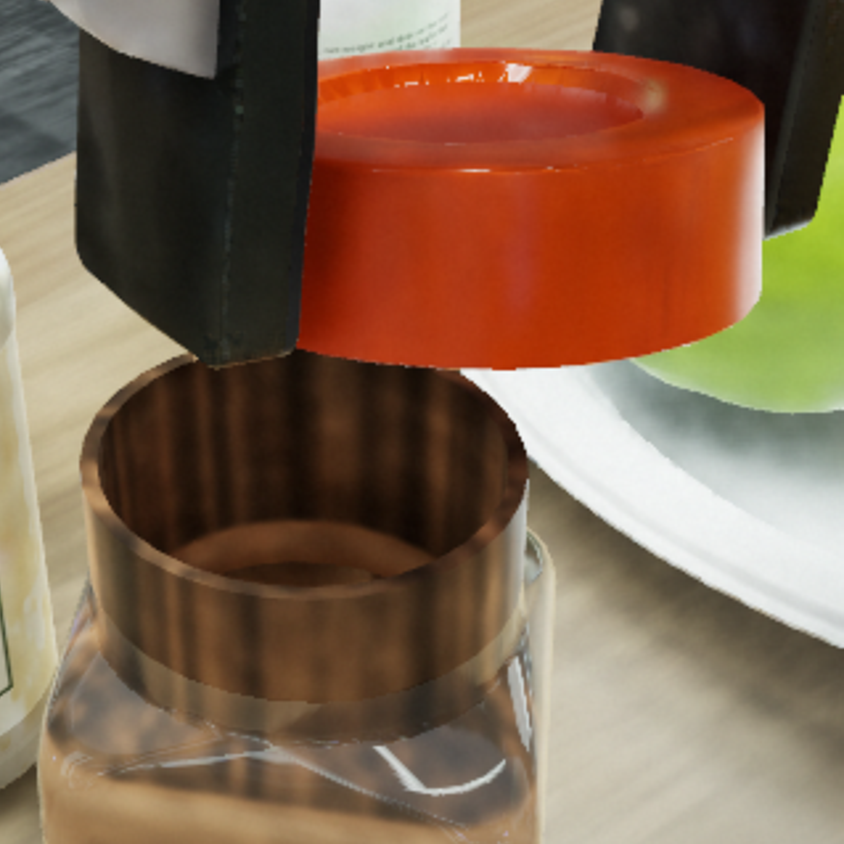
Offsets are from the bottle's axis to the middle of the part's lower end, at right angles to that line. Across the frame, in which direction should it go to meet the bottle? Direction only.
left

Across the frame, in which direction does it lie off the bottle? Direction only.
right

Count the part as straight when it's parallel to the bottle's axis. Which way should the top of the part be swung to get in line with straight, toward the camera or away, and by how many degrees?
Toward the camera, 15°

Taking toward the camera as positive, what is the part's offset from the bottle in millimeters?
-5.8 mm

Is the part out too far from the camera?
Yes
